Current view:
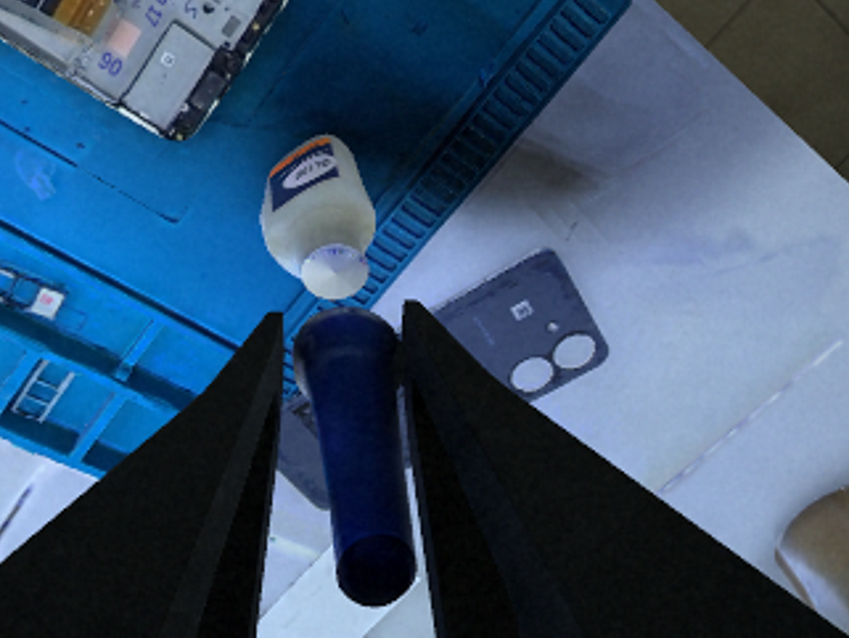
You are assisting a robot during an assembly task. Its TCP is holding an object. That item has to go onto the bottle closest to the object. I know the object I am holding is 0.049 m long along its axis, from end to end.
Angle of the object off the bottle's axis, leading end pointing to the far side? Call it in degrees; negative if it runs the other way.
9.6
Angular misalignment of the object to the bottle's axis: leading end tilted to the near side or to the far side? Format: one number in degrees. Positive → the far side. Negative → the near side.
9.6
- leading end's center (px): (346,352)
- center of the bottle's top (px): (334,273)
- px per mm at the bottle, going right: 3.8
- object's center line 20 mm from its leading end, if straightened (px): (359,434)
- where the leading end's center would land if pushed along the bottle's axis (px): (334,273)
